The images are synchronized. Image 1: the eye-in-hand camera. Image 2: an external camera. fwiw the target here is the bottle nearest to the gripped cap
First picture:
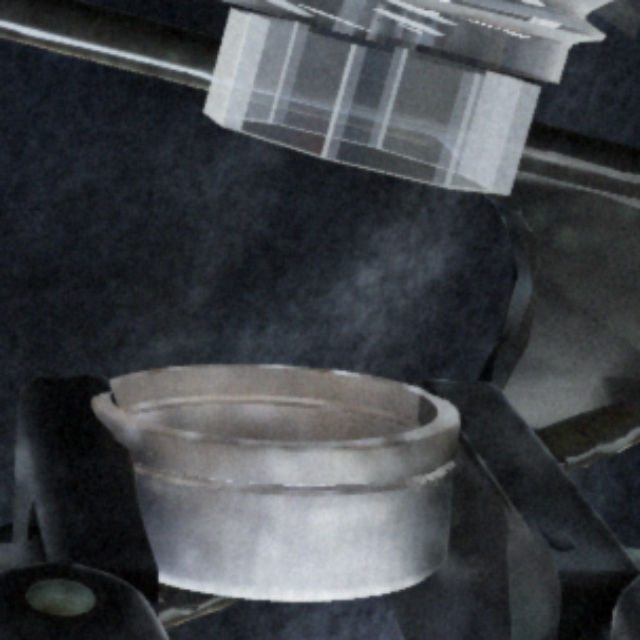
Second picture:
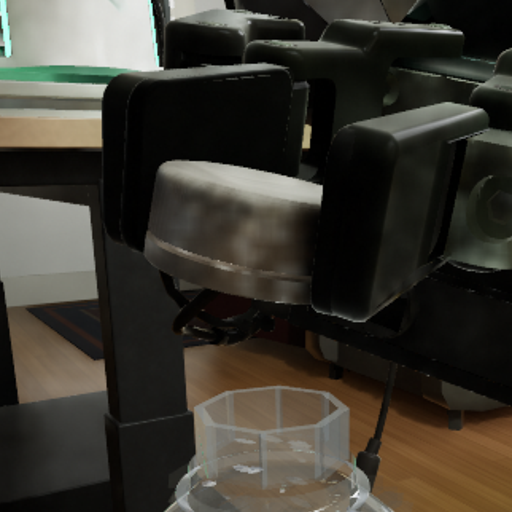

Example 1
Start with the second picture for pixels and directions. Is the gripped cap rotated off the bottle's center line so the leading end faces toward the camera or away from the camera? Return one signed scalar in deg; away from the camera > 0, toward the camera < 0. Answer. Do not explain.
5

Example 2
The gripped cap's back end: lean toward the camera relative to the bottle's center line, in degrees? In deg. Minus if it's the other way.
5

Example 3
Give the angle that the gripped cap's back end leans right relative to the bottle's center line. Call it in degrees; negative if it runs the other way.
12

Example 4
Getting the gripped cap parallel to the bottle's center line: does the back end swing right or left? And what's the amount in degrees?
left, 12°

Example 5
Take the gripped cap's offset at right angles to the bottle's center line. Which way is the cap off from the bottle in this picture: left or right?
left

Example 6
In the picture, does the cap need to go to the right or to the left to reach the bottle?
It needs to go to the right.

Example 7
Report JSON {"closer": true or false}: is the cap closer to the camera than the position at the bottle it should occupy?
{"closer": true}

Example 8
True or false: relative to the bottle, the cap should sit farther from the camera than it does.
True
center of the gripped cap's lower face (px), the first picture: [272, 401]
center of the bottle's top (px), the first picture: [353, 152]
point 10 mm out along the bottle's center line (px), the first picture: [317, 281]
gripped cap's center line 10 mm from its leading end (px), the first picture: [267, 525]
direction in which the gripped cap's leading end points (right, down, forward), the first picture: [0.01, -0.99, -0.13]
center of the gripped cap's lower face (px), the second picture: [250, 271]
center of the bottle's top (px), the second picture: [271, 407]
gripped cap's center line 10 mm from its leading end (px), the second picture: [264, 196]
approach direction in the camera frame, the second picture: [0.01, 0.96, 0.29]
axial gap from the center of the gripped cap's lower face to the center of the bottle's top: 20.8 mm
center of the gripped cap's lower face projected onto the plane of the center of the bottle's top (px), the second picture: [256, 418]
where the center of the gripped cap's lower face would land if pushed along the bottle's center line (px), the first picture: [343, 144]

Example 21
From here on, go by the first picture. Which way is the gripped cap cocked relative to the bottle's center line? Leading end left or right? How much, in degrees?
left, 13°

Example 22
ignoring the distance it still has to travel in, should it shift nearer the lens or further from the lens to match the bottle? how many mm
nearer the lens, 5.0 mm

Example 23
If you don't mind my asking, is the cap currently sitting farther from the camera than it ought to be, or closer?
farther
